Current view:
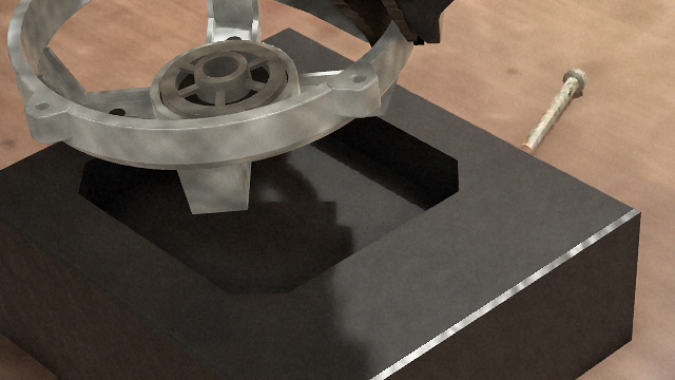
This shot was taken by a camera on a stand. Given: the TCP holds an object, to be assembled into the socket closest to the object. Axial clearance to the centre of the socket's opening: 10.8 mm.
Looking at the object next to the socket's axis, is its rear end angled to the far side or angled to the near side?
Near side
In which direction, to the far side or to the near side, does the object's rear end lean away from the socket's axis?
Near side
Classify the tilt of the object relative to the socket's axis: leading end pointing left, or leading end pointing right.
Right
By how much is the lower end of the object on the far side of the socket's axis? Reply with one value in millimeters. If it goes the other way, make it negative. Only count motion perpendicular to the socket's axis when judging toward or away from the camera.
10.4
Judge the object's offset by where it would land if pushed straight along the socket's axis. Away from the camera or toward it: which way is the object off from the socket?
away
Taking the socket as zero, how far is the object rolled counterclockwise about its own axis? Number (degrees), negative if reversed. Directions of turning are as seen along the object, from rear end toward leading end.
1
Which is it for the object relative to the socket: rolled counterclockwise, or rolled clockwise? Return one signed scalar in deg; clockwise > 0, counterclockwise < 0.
-1
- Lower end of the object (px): (229, 113)
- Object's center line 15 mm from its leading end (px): (219, 58)
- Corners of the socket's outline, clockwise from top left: (55, 178), (280, 64), (485, 175), (255, 312)
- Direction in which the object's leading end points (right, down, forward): [0.11, 0.78, 0.62]
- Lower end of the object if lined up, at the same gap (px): (267, 136)
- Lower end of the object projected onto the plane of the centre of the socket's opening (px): (232, 153)
